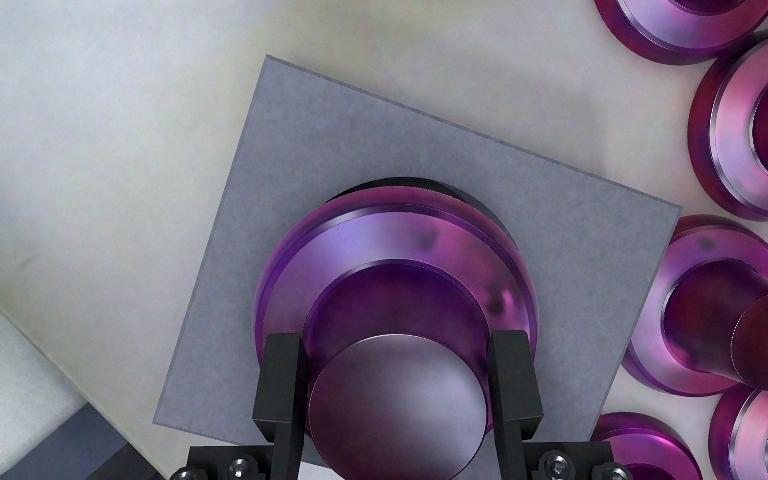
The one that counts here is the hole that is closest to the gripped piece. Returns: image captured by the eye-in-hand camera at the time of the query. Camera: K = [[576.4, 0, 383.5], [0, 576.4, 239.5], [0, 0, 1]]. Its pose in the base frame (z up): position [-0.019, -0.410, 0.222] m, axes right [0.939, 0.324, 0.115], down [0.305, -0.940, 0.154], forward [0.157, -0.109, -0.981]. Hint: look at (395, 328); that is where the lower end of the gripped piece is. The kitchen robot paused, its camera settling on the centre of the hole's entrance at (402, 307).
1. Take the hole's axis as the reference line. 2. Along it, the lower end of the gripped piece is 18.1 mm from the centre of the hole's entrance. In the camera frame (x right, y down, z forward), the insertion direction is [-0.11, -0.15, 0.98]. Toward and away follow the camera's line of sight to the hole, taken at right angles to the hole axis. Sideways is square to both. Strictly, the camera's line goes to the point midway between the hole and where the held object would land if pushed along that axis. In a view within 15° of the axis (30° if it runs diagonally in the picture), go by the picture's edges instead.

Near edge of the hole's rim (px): (345, 190)
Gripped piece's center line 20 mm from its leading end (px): (396, 359)
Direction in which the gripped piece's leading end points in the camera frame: [0.01, -0.24, 0.97]
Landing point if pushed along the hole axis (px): (387, 310)
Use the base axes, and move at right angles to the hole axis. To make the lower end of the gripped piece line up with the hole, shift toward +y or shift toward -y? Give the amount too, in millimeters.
+y, 2.3 mm
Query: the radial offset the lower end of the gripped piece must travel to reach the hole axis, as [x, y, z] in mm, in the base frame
[4.3, 2.3, 0.0]
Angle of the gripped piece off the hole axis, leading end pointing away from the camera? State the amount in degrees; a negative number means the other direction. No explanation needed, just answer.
-1
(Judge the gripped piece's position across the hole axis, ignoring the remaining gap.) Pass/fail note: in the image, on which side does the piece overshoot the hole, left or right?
Left
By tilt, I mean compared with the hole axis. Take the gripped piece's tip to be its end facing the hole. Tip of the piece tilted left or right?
Right
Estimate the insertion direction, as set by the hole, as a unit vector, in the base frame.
[0.00, 0.00, -1.00]
